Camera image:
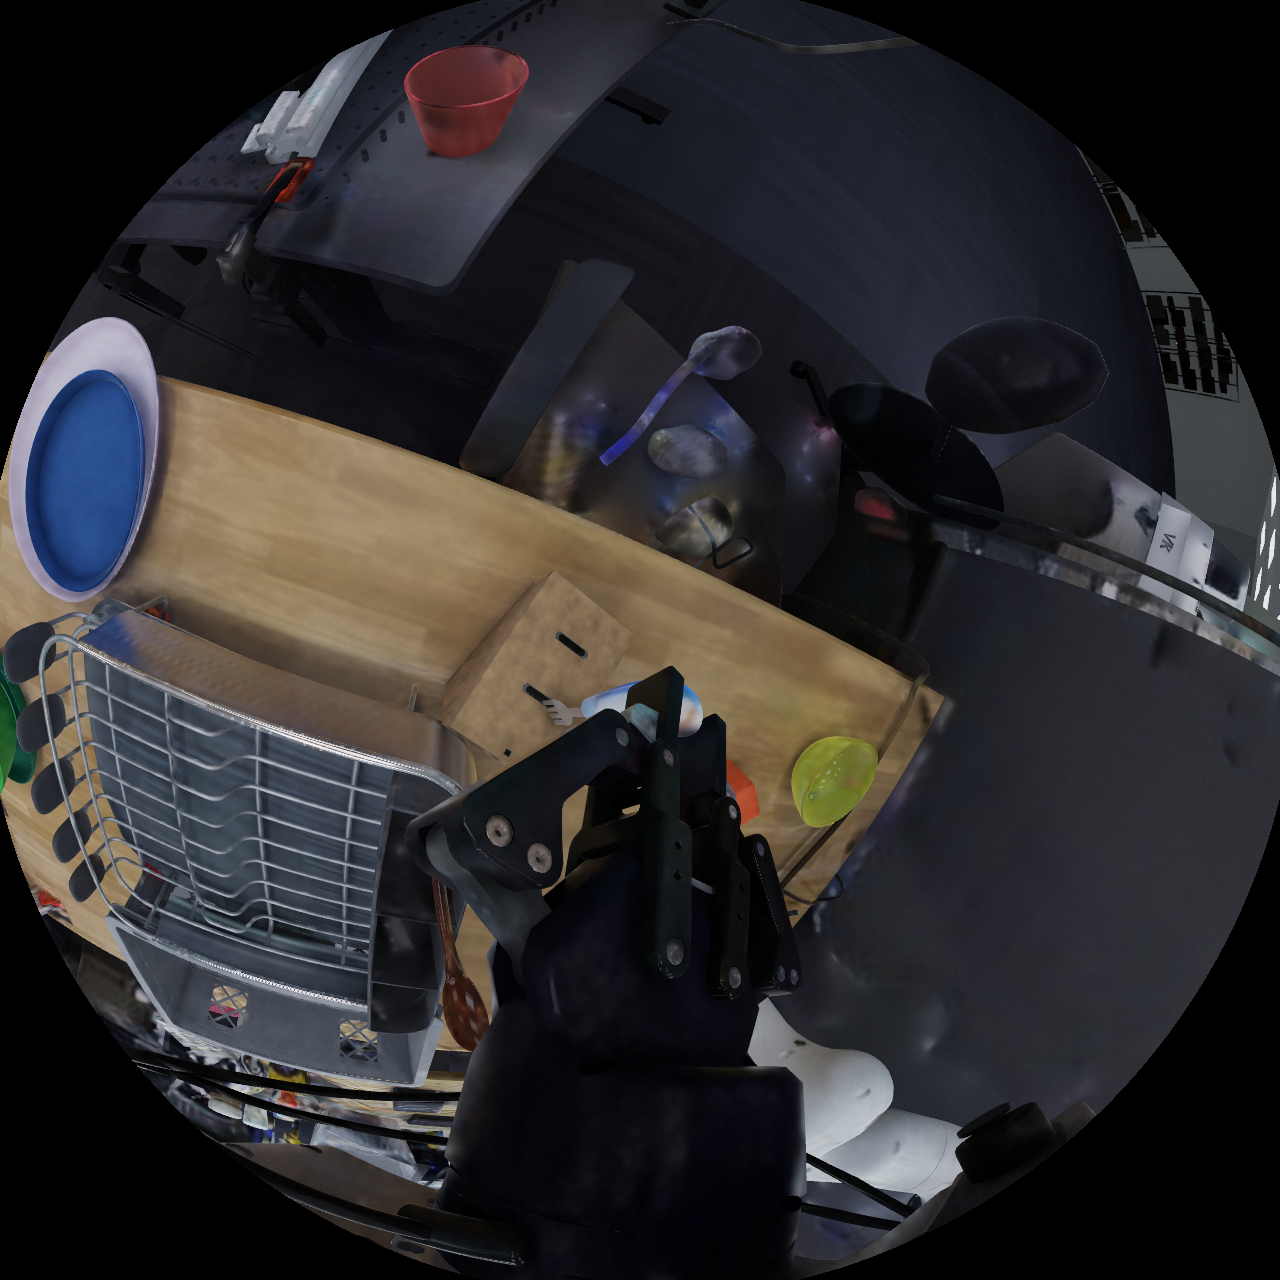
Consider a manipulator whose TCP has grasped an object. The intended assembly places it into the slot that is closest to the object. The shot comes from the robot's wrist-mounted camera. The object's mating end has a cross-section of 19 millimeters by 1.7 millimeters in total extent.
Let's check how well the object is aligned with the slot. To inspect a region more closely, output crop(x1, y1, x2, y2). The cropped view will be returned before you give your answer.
crop(510, 680, 610, 780)
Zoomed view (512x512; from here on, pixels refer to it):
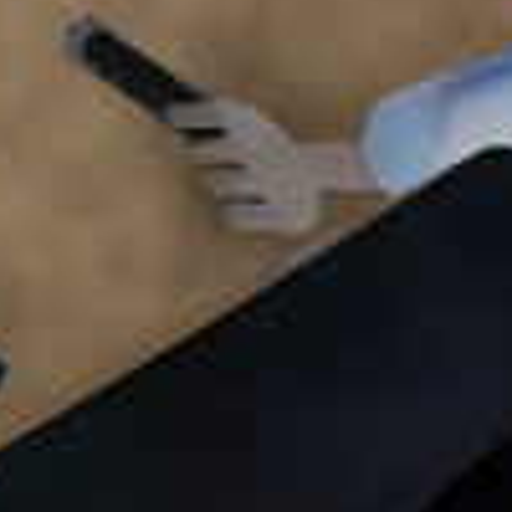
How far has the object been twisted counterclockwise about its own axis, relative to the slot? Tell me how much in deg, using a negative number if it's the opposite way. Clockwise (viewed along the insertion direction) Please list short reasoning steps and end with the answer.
Across its leading end, its midline runs from (167, 105) to (235, 226)
Matched to the slot, that would run from (145, 128) to (256, 203)
So it's rolled about 27° clockwise
=> -27
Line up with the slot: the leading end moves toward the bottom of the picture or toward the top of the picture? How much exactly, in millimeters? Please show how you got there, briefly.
Leading end at (201, 166), slot at (155, 89)
Gap along the axis ≈ 1.2 mm
Pushed straight in, it lands at (198, 166)
Its miss has a component of 79.2 px toward the bottom of the picture
Scale that way ≈ 8.06 px/mm
Offset = 79.2 / 8.06 = 9.8 mm
=> Up, 9.8 mm
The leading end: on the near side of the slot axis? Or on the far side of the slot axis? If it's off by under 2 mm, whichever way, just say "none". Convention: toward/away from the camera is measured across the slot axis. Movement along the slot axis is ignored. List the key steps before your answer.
Leading end at (201, 166), slot at (155, 89)
Gap along the axis ≈ 1.2 mm
Pushed straight in, it lands at (198, 166)
Its miss has a component of 38.4 px to the far side
Scale that way ≈ 7.55 px/mm
Offset = 38.4 / 7.55 = 5.1 mm
=> Far side
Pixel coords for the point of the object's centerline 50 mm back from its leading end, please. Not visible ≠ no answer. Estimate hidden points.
(373, 162)
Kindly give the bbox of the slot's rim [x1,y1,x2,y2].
[82, 30, 226, 146]
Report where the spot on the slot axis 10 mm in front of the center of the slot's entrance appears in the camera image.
(182, 86)
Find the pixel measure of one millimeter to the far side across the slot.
7.6
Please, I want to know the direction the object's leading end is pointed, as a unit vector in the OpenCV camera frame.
[-0.54, 0.15, 0.83]
